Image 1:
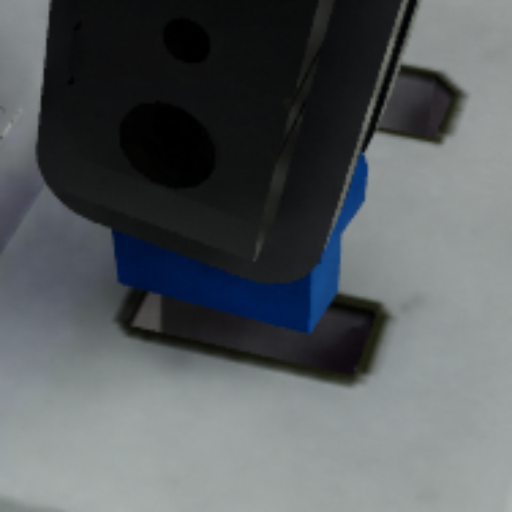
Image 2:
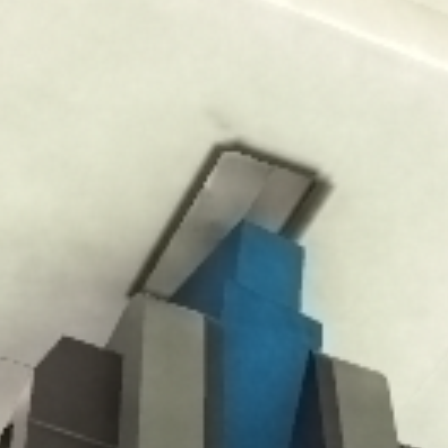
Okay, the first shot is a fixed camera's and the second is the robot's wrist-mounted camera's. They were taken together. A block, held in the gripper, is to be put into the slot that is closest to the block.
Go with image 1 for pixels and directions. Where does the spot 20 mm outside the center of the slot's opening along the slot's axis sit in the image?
[261, 124]
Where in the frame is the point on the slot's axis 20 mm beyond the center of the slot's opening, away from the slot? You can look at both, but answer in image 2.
[215, 415]
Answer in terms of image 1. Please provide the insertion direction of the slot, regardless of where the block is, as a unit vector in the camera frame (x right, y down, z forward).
[-0.07, 0.66, 0.75]
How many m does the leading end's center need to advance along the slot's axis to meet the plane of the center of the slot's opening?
0.004 m
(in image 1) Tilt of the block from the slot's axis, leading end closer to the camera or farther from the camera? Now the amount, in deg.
Closer, 2 deg
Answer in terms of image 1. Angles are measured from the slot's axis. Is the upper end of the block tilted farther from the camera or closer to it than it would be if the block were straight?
farther
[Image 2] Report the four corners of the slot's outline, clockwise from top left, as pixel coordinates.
[225, 149], [317, 181], [223, 324], [138, 297]
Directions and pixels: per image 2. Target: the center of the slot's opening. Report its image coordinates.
[224, 241]
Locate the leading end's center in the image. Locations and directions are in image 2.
[221, 287]
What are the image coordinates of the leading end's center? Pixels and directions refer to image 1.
[228, 286]
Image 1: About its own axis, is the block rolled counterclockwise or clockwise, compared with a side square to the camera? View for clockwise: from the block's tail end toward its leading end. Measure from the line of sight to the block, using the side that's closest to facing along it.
Clockwise
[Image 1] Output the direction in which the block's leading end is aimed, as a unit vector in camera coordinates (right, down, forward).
[-0.02, 0.69, 0.72]
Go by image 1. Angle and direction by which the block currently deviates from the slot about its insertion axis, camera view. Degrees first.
7° clockwise
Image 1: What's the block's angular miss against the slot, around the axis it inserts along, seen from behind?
7 degrees clockwise
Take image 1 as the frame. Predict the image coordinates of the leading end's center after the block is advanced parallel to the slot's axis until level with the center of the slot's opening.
[227, 317]
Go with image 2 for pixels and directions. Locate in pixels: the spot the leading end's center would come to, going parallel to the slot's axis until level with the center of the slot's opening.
[223, 259]
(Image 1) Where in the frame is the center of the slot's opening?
[252, 316]
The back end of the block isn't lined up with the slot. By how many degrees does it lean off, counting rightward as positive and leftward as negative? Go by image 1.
-3°
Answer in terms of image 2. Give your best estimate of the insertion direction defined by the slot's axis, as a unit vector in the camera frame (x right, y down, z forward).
[0.03, -0.75, 0.66]
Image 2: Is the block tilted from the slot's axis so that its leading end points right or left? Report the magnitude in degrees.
Right, 3 deg
